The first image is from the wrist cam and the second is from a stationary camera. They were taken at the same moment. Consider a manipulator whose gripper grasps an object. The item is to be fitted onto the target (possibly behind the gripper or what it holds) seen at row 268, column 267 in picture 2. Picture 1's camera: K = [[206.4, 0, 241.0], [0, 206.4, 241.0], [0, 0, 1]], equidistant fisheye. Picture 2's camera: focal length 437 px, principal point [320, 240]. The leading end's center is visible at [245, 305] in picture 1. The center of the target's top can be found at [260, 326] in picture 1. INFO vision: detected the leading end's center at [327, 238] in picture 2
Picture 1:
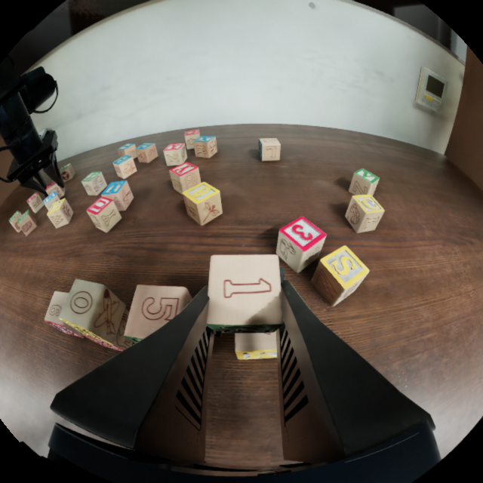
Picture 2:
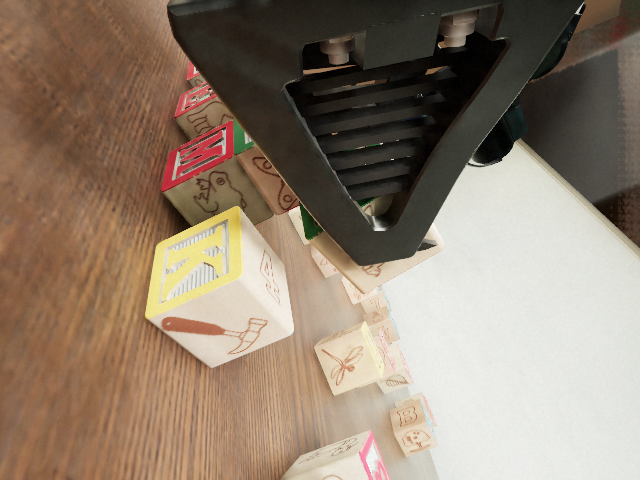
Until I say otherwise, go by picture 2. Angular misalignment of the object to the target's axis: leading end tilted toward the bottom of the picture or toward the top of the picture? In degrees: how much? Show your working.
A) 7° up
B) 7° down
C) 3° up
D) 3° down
Leading end at [327, 238]
20 mm back along its center line: [381, 204]
If it were straight, that would be at [386, 212]
The difference has a component of 8.7 px toward the top of the picture
At about 3.29 px/mm, that's 8.7 / 3.29 = 2.6 mm
Its rear end leans asin(2.6 / 20) = 7° that way, so its leading end points toward the bottom of the picture
=> B

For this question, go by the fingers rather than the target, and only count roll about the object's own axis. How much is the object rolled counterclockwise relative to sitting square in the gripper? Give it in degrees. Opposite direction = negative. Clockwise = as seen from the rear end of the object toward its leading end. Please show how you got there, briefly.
Across its leading end, its midline runs from [299, 209] to [352, 264]
Square in the fingers, that would run from [299, 209] to [352, 263]
So it's rolled about 1° clockwise
=> -1

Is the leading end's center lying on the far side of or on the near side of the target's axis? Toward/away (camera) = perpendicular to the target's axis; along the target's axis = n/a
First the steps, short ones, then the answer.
Picture 2: leading end at [327, 238], target at [267, 268]
Picture 1: leading end at [245, 305], target at [260, 326]
Let g be the gap along the axis, d the offset away from picture 2's camera, and s the offset downward in picture 2
s ≈ -0.8 mm
In picture 2 it looks 20.9 mm out along the axis: 0.96 g + 0.29 d = 20.9
In picture 1 it looks -9.3 mm across the axis (right is positive): -0.85 d + 0.52 s = -9.3
Solving: g = 18.6 mm, d = 10.5 mm
=> far side

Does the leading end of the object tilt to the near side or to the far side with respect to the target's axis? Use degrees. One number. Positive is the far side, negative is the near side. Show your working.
If it were straight, the object would be seen about 82° from end-on
It's seen about 75° from end-on
Its rear end leans 82 - 75 = 7° to the near side, so its leading end points to the far side
=> +7
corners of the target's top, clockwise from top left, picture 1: [234, 305], [282, 302], [287, 348], [235, 352]
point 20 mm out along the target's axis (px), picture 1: [261, 314]
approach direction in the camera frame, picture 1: [0.04, 0.66, 0.75]
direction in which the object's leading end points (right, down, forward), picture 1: [0.03, 0.52, 0.86]
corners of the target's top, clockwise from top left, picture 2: [239, 203], [284, 263], [295, 334], [243, 274]
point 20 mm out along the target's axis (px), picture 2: [328, 241]
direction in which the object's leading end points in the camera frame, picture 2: [-0.81, 0.51, 0.28]
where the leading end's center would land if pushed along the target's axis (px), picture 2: [274, 262]
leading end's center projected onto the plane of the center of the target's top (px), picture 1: [245, 317]

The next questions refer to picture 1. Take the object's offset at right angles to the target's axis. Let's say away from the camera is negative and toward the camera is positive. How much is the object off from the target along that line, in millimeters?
-5.8 mm

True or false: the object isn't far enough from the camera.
False
